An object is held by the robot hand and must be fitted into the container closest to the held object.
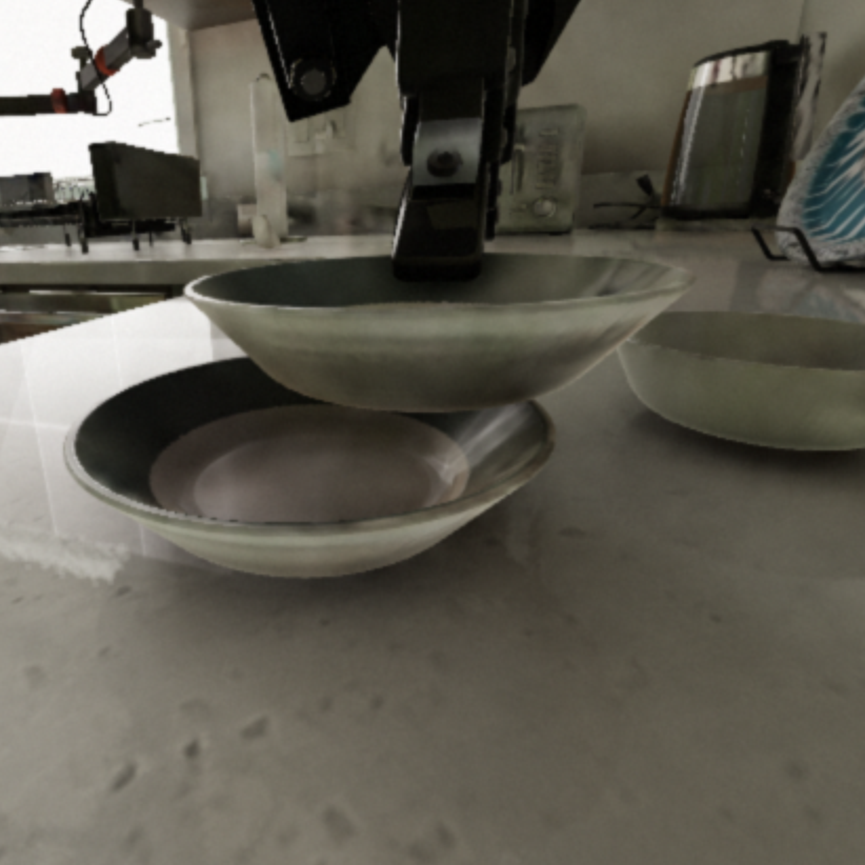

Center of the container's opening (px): (307,406)
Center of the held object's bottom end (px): (414,370)
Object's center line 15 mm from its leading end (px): (415,296)
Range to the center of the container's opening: 11.1 cm
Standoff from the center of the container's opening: 5 mm
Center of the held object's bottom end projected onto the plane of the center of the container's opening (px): (414,393)
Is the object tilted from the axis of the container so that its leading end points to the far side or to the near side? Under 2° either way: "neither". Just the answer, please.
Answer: neither
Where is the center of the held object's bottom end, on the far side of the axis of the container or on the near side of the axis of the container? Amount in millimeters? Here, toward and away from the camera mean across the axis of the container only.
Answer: 8 mm to the far side
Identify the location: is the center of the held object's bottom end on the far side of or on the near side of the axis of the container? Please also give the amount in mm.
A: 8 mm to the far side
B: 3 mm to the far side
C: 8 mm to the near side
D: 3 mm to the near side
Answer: A
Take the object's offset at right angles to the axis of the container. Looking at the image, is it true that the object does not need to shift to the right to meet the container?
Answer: Yes
